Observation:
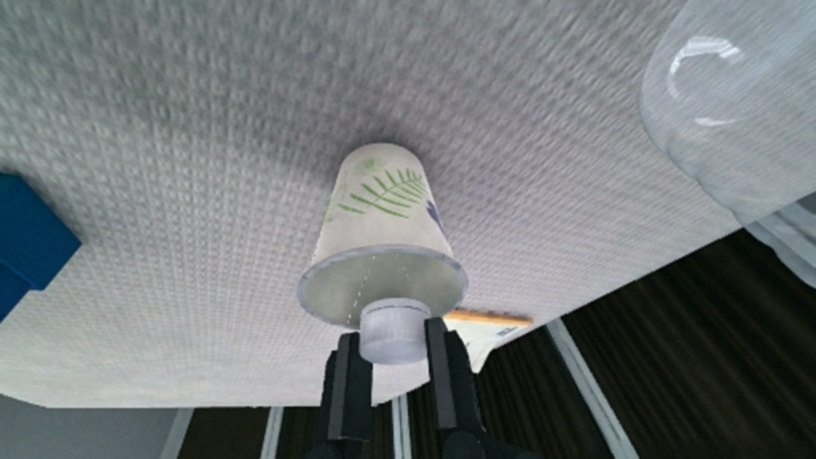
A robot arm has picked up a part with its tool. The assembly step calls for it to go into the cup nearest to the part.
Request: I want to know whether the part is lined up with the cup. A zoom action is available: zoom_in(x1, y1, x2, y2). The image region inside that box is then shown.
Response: zoom_in(200, 119, 540, 459)
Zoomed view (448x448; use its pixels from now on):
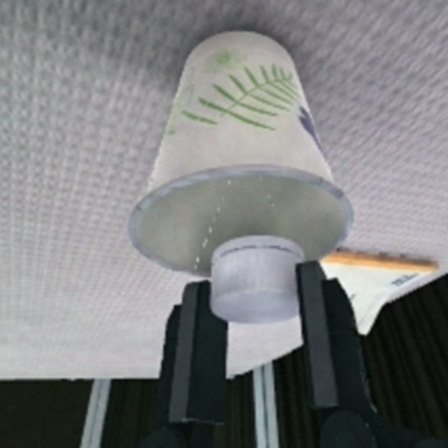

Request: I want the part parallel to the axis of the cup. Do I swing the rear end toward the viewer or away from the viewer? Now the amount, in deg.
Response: Away, 2 degrees

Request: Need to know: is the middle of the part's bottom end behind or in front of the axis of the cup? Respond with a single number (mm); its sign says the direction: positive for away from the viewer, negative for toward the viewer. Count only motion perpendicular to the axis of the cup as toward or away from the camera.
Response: 13.0

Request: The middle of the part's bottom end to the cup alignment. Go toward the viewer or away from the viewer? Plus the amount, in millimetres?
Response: Toward, 13.0 mm

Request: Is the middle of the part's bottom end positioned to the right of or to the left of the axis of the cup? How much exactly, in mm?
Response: Right, 3.5 mm

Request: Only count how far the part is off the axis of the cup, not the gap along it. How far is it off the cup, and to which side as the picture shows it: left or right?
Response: 3.5 mm to the right
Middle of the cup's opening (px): (247, 237)
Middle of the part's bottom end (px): (258, 257)
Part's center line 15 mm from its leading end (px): (259, 300)
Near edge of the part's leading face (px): (258, 234)
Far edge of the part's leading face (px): (258, 275)
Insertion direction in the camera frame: [-0.08, -0.76, 0.64]
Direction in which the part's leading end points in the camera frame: [-0.04, -0.74, 0.67]
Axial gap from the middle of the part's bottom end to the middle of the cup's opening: 1.1 mm
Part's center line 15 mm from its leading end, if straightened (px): (260, 301)
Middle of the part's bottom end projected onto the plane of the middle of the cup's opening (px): (258, 254)
